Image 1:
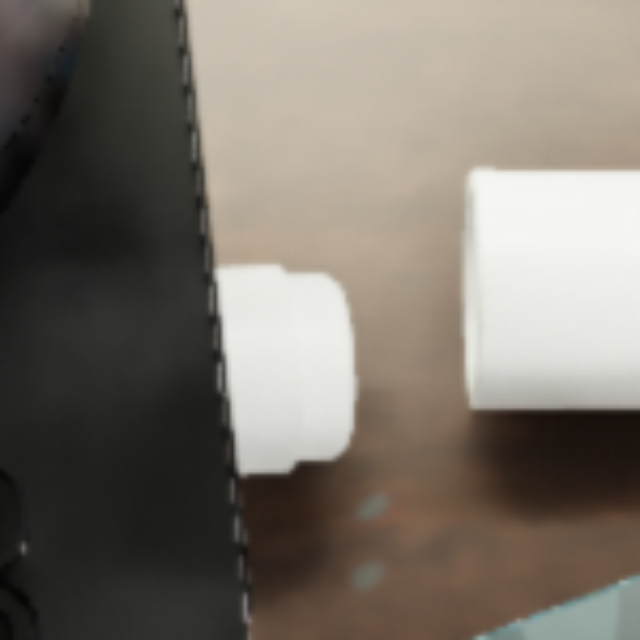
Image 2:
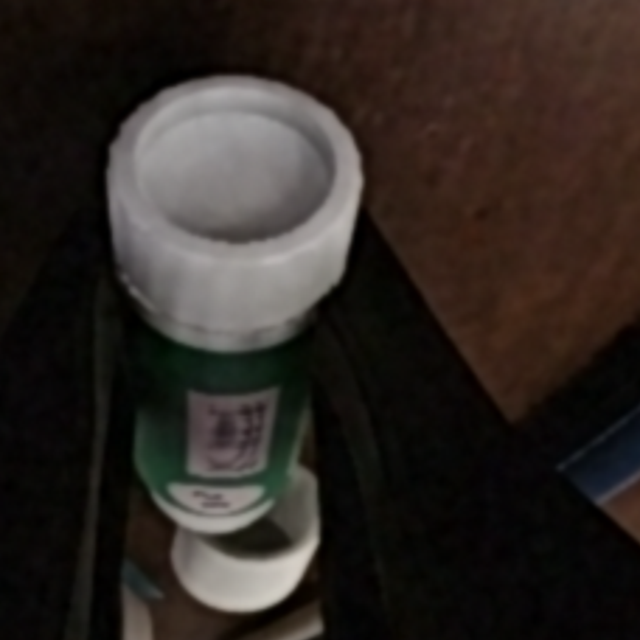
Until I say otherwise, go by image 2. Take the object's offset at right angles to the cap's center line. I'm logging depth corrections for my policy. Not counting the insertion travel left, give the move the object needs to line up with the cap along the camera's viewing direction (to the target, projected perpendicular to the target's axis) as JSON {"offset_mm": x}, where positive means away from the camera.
{"offset_mm": 4}
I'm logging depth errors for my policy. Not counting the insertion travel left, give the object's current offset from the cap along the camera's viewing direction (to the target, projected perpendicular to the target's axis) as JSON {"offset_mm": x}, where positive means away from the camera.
{"offset_mm": -4}
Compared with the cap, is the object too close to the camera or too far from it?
Too close
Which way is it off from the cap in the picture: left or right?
Left
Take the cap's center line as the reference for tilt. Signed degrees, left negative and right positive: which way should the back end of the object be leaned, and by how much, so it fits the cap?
+2.8°
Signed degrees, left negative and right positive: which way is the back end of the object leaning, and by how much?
-2.8°
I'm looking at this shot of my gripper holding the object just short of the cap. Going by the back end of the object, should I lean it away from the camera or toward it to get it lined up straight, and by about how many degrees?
Away from the camera, 9.5°
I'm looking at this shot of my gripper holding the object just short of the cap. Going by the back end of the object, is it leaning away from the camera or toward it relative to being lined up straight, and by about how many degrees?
Toward the camera, 9.5°
